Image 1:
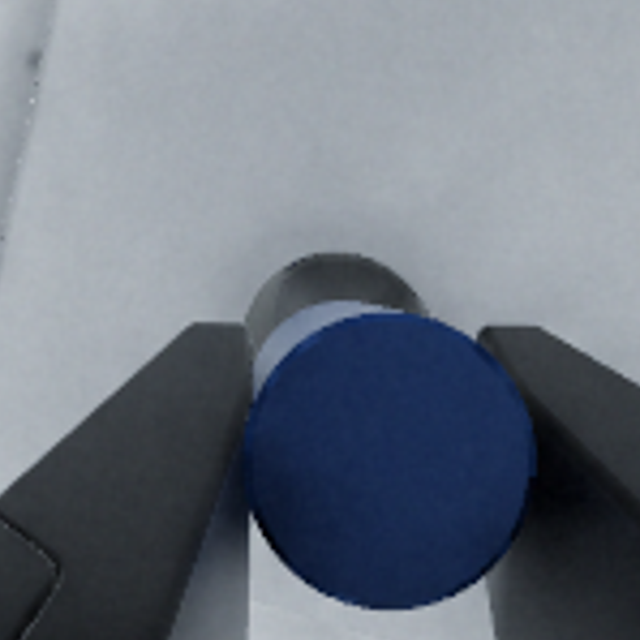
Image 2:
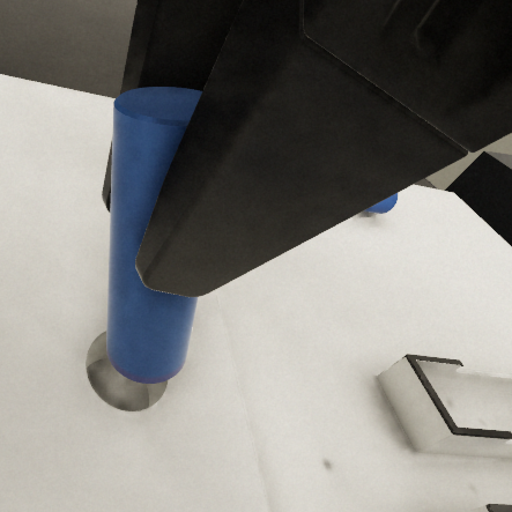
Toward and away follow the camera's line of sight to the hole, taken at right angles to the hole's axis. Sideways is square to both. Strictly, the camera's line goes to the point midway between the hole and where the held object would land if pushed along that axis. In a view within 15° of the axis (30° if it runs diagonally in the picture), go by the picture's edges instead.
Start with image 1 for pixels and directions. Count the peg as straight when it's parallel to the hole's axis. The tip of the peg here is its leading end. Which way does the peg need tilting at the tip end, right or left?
Right
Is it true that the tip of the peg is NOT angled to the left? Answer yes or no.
no
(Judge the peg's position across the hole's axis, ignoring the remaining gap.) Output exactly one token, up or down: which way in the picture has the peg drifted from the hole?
down
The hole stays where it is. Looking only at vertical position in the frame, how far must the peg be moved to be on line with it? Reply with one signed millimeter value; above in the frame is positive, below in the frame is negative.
+3.2 mm
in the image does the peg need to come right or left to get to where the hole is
left
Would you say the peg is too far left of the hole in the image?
No
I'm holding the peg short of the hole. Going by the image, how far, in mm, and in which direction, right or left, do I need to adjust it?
1.2 mm, left
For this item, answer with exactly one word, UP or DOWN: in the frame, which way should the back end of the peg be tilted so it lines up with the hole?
DOWN
